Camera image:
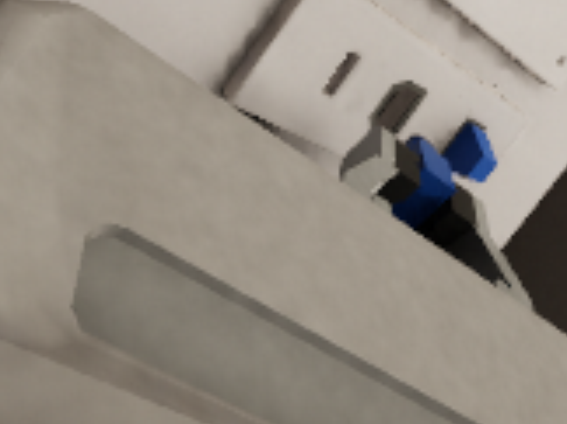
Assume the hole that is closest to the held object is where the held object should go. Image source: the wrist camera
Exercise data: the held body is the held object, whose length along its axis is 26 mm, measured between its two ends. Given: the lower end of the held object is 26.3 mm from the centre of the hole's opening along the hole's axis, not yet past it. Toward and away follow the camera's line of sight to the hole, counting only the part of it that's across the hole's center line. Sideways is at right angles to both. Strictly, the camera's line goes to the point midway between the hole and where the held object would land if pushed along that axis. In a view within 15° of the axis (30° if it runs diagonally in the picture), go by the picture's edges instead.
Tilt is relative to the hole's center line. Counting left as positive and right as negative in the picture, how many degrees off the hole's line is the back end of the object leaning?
16°
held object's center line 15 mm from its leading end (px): (411, 181)
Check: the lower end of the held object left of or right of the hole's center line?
left
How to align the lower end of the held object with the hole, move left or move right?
right
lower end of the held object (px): (407, 155)
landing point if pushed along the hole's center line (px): (371, 116)
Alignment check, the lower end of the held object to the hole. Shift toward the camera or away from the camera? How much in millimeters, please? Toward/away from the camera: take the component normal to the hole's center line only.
5.4 mm away
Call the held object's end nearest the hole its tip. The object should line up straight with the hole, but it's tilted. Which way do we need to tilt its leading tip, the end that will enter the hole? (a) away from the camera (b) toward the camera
b
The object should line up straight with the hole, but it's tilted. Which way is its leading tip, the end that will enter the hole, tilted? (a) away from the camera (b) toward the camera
a
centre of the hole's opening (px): (395, 109)
